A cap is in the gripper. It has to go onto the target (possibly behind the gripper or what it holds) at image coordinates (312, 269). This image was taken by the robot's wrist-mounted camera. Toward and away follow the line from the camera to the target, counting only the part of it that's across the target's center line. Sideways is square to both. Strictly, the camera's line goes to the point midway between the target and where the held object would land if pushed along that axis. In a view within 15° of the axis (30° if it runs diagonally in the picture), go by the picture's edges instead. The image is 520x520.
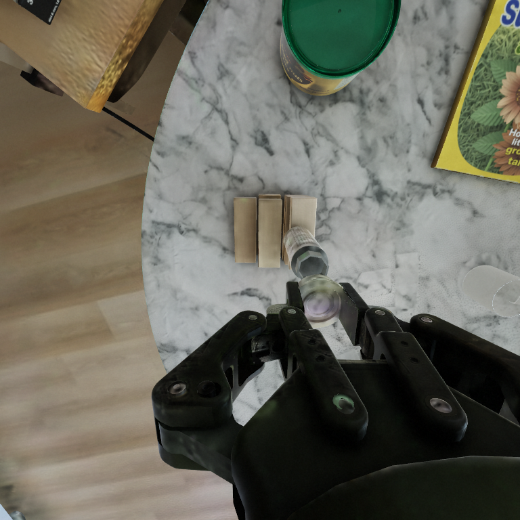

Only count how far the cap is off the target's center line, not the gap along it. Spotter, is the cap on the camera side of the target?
No
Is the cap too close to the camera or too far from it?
Too far
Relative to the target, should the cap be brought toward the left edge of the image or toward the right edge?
It should be brought toward the right edge.
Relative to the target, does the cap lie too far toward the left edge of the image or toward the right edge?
It lies too far toward the left edge.
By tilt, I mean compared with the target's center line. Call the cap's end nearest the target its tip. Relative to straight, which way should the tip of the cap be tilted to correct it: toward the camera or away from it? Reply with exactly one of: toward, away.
away
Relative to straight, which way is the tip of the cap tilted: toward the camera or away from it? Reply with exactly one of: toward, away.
toward
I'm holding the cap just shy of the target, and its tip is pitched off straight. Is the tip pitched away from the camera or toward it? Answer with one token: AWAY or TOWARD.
TOWARD
